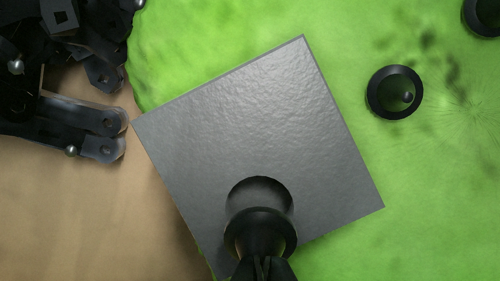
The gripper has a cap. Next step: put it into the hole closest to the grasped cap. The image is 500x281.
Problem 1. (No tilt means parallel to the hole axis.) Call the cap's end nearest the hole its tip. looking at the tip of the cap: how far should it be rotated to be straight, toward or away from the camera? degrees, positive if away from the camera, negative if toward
+19°
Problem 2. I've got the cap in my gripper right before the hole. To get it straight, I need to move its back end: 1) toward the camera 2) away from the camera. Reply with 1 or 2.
1
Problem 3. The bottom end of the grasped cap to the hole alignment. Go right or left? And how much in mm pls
Left, 0.6 mm
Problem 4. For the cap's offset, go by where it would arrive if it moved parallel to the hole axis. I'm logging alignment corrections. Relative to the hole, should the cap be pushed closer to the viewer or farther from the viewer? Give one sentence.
It should be pushed farther from the viewer.
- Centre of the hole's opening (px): (259, 208)
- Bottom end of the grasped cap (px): (260, 232)
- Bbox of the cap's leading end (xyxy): [224, 203, 296, 258]
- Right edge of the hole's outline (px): (294, 210)
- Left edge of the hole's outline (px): (224, 206)
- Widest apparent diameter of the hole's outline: 69 px
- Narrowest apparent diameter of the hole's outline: 65 px
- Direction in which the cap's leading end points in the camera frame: [0.04, -0.51, 0.86]
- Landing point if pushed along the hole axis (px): (261, 206)
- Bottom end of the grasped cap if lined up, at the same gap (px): (257, 235)
